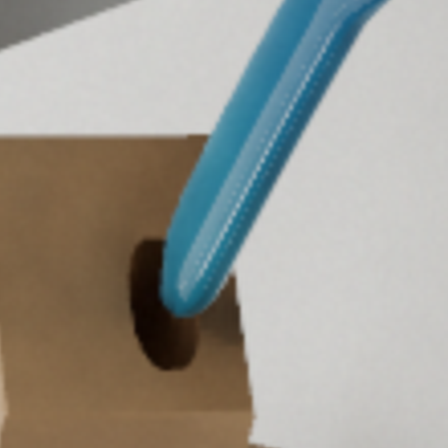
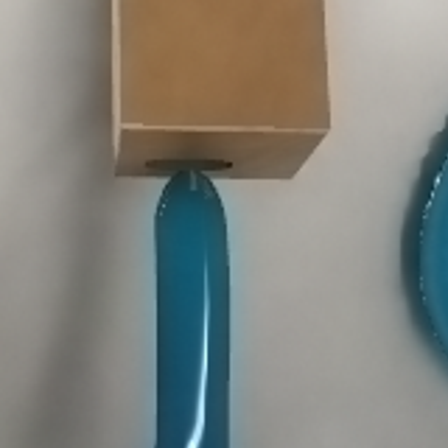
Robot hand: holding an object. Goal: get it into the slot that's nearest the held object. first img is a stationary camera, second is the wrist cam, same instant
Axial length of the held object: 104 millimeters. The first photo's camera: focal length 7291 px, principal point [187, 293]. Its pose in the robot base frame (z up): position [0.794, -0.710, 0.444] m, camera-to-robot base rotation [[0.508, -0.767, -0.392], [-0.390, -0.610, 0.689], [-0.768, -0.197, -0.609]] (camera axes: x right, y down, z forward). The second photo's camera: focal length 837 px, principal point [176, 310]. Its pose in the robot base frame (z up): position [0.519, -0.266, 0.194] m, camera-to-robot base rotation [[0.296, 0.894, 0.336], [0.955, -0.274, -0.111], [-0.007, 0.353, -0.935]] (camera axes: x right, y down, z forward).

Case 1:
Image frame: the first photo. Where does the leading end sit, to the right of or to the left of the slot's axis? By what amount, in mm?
right, 1 mm
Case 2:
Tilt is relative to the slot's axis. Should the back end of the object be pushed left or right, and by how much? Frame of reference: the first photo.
Left, 11°
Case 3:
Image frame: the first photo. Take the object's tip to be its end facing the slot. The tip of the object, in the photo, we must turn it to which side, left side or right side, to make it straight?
right
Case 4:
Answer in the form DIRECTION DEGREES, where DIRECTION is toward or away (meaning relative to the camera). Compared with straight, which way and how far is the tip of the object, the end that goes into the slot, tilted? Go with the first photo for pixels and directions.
toward 4
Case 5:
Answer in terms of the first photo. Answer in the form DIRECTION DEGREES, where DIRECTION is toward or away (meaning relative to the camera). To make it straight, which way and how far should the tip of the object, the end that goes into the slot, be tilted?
away 4
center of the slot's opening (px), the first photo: [163, 303]
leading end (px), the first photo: [171, 296]
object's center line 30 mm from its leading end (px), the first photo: [286, 82]
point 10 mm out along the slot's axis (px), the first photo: [178, 234]
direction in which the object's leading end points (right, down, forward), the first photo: [-0.32, 0.60, 0.73]
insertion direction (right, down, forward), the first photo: [-0.13, 0.60, 0.79]
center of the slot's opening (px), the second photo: [188, 165]
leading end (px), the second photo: [189, 170]
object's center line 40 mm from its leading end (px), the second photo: [192, 417]
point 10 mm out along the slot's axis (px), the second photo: [190, 225]
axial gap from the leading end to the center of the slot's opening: 1 mm
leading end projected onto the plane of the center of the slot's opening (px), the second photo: [189, 166]
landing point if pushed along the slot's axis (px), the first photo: [170, 302]
